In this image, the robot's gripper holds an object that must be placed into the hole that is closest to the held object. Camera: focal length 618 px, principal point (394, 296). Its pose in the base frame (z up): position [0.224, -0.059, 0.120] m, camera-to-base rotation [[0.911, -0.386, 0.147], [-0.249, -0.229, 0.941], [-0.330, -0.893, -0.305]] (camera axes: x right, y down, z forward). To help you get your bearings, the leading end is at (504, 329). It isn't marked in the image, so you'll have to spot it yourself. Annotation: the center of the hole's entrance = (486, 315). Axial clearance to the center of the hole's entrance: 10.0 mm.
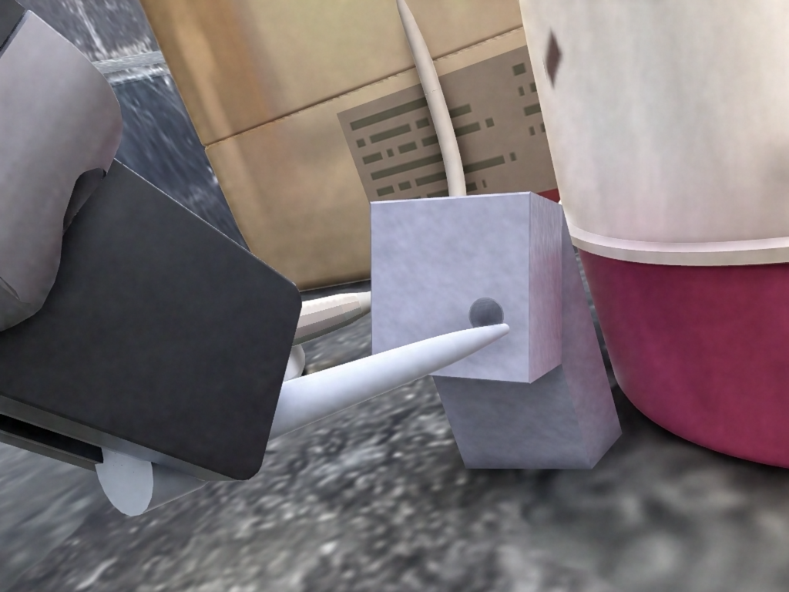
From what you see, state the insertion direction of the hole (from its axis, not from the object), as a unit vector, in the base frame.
[0.56, 0.73, -0.39]
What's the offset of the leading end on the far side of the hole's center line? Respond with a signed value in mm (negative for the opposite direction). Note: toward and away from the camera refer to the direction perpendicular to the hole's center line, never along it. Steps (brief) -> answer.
Leading end at (504, 329), hole at (486, 315)
Gap along the axis ≈ 10.0 mm
Pushed straight in, it lands at (517, 325)
Its miss has a component of 27.8 px closer to the camera
Scale that way ≈ 4.18 px/mm
Offset = 27.8 / 4.18 = 6.7 mm
Final answer: -6.7
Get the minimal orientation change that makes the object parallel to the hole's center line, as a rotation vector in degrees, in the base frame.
[0, 4, 8]
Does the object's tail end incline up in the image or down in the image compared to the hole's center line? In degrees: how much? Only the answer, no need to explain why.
Down, 2 degrees
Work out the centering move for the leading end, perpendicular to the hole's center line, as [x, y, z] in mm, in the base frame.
[-4.8, 5.2, 3.0]
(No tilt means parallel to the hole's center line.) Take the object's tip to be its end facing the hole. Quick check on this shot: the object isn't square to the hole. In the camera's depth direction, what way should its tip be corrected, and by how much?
Away from the camera, 8°
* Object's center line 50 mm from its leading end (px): (361, 380)
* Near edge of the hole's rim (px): (502, 311)
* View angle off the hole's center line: 19 degrees
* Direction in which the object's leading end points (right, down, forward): [0.57, -0.11, 0.82]
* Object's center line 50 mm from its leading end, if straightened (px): (399, 360)
